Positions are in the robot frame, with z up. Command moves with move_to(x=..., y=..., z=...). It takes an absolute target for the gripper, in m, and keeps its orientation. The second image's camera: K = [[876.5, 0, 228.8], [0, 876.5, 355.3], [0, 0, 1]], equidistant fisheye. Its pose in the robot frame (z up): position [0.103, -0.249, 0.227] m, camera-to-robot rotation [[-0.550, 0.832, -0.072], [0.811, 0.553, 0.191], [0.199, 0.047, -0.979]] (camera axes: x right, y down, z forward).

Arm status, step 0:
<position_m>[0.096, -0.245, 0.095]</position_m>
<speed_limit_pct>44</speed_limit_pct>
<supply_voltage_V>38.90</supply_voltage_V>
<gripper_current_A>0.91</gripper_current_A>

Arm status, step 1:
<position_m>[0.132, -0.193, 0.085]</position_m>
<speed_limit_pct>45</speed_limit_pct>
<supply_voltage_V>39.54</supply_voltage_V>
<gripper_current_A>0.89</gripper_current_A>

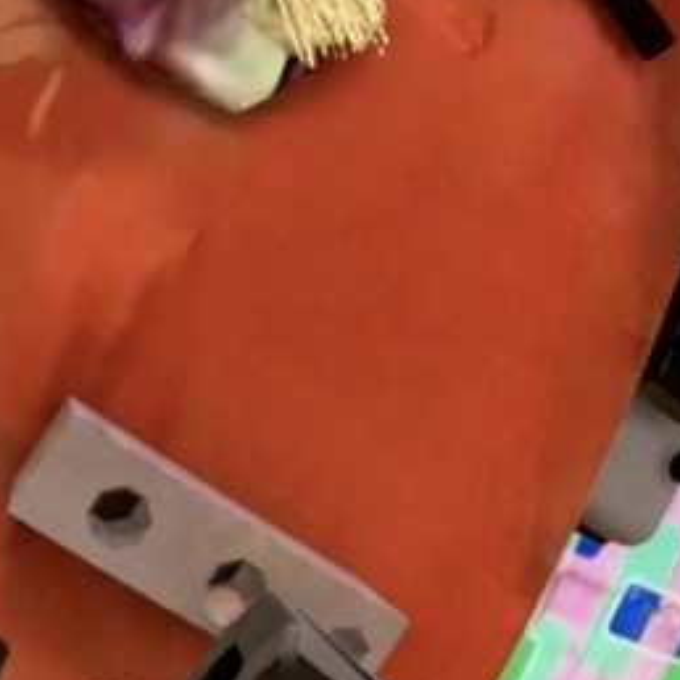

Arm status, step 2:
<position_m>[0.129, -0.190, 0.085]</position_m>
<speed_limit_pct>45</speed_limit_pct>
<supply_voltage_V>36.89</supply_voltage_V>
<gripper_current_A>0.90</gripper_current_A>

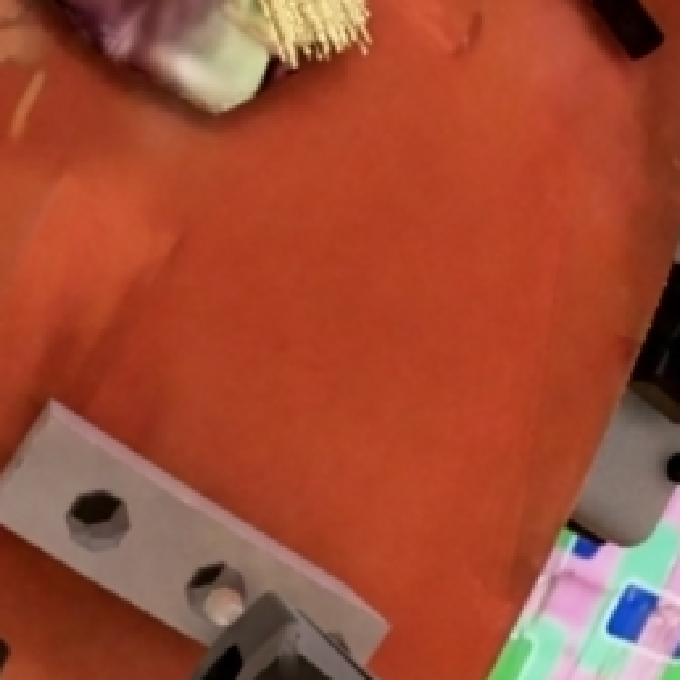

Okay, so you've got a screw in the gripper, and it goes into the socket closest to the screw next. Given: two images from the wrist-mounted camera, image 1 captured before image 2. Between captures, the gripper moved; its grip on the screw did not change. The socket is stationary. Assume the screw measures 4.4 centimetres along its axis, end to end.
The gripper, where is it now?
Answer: [0.129, -0.190, 0.085]

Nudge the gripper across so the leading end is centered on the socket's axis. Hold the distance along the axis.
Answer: move_to(x=0.130, y=-0.188, z=0.085)
